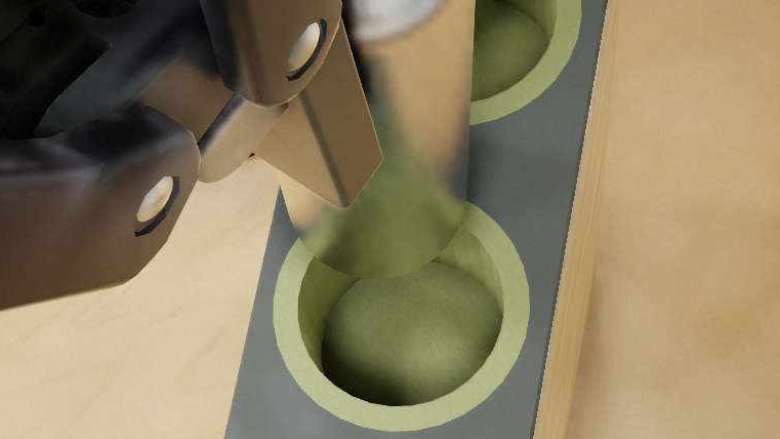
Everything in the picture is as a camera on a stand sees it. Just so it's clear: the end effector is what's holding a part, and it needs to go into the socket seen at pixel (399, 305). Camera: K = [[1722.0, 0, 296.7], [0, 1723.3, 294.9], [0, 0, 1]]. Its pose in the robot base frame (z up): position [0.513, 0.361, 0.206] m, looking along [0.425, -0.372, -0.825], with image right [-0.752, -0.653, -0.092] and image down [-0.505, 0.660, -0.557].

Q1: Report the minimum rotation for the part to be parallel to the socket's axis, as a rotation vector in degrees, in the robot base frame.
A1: [0, 5, -1]

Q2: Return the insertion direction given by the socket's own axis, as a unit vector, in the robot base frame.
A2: [0.14, -0.26, -0.96]

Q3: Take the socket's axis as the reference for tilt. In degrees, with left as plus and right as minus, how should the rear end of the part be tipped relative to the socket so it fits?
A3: +3°

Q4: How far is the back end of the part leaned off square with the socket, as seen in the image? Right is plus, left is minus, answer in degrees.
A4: 3°

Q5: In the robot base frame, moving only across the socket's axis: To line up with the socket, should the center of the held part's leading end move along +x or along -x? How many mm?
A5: 12.2 mm -x

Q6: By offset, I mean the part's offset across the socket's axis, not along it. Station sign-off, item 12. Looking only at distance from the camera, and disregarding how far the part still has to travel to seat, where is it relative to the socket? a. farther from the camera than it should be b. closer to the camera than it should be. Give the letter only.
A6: a

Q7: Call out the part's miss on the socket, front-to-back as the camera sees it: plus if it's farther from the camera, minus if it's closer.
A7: +16.4 mm

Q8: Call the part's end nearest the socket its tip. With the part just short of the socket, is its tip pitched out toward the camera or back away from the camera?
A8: Back away from the camera

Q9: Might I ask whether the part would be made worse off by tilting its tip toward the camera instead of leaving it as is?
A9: No

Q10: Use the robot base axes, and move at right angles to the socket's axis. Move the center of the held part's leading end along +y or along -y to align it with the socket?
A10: +y
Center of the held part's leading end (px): x=376, y=196
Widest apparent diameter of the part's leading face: 177 px
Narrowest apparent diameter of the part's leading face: 167 px
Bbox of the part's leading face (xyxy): [289, 113, 465, 281]
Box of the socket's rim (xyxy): [297, 208, 503, 406]
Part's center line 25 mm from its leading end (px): x=369, y=138
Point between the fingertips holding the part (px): x=367, y=24
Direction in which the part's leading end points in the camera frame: [0.08, 0.25, 0.97]
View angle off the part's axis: 18 degrees
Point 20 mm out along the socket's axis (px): x=385, y=261
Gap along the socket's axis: 1.5 mm
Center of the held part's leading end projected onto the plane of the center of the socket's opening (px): x=377, y=200
